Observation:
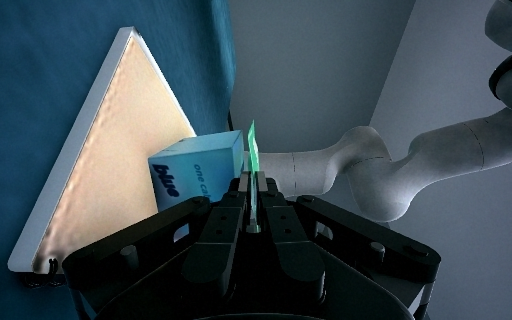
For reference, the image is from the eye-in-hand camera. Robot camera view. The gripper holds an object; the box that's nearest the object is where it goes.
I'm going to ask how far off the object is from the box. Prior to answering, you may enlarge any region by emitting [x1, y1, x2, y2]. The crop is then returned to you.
[130, 80, 310, 260]
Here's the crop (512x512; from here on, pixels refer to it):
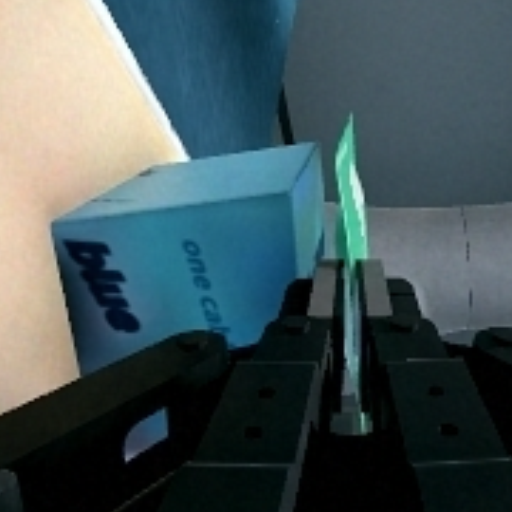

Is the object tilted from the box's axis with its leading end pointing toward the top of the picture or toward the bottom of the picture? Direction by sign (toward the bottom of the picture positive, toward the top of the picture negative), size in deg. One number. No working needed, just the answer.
0.3

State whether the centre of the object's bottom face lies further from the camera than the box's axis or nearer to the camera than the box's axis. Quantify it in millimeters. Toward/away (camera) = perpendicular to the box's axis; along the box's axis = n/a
Can't tell exactly from this view: somewhere between 9.0 mm nearer and 21.0 mm further. A closer look or another angle would help.

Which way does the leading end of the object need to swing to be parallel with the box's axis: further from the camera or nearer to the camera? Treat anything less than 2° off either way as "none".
none

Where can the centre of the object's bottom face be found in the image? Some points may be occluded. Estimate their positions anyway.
(339, 271)

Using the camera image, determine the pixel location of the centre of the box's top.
(318, 271)

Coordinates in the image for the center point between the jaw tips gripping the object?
(350, 305)

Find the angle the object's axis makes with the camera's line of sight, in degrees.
85.4°

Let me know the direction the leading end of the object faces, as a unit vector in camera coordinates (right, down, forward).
[-1.00, 0.06, 0.05]

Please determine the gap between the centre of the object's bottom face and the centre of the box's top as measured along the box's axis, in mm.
6.8 mm

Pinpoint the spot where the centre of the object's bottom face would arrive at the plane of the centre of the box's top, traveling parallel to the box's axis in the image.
(318, 272)
